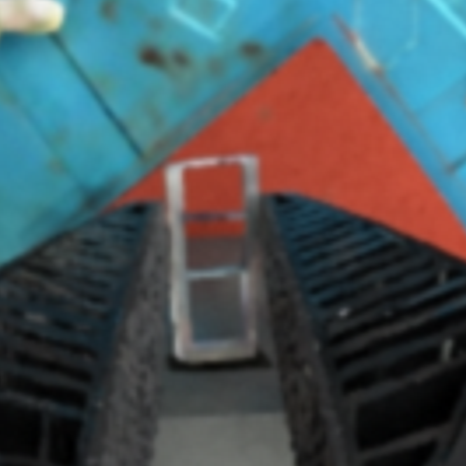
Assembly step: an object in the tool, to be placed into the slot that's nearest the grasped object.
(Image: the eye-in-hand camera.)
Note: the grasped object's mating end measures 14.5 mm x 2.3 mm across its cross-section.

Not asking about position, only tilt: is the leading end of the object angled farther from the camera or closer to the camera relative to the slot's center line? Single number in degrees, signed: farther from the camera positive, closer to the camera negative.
+5
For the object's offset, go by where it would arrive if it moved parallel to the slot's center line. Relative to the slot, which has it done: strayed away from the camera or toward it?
toward
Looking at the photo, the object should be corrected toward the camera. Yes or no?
No
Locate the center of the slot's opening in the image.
(218, 361)
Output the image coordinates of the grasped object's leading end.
(216, 358)
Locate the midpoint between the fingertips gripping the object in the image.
(212, 219)
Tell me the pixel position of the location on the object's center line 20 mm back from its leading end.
(213, 255)
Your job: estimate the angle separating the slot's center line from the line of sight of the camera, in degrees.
61
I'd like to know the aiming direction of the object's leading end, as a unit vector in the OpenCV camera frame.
[0.04, 0.96, 0.29]
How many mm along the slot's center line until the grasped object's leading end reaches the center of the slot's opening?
2.1 mm
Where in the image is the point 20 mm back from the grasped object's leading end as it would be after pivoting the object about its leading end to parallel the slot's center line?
(214, 250)
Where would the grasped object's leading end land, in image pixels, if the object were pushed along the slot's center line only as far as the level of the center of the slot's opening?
(216, 368)
